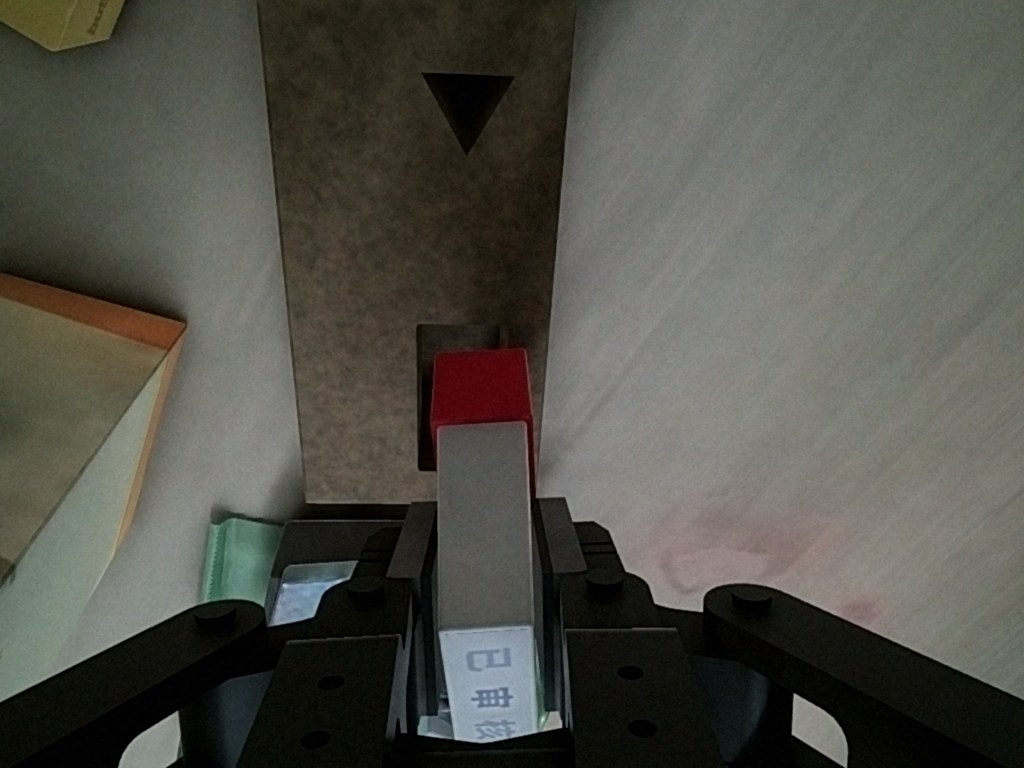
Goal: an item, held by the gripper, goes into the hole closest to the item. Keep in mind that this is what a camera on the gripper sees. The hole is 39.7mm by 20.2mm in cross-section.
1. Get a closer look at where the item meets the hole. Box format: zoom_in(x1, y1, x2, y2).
zoom_in(150, 130, 780, 760)
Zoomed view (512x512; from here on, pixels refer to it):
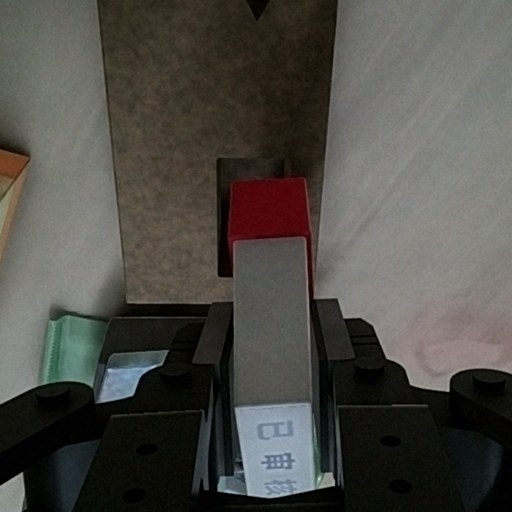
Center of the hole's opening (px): (252, 221)
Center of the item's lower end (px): (273, 239)
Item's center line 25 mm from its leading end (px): (274, 307)
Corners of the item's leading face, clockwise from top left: (231, 180), (305, 176), (310, 290), (244, 294)
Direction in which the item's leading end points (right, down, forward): [-0.04, -0.58, 0.81]
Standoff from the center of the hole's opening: 0.016 m
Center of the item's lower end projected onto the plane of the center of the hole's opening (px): (271, 207)

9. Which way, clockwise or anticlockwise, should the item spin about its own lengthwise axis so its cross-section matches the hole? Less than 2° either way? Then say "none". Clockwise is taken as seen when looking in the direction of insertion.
Clockwise

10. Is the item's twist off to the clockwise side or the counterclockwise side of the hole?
counterclockwise

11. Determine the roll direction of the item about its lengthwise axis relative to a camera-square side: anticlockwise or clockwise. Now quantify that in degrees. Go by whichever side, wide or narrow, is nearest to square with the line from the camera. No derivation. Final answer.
3° anticlockwise

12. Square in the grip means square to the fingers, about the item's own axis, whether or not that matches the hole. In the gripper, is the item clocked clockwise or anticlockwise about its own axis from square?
Anticlockwise

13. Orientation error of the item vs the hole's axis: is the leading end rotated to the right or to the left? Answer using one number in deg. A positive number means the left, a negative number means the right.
-1

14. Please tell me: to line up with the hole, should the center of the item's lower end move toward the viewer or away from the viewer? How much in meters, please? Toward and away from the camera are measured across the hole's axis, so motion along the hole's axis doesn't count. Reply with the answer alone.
0.004 m away

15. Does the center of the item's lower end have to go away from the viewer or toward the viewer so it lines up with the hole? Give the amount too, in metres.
0.004 m away

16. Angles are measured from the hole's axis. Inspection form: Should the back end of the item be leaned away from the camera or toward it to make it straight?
The back end should be leaned 5° toward the camera.

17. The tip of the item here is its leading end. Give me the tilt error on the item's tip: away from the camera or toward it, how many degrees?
Toward the camera, 5°
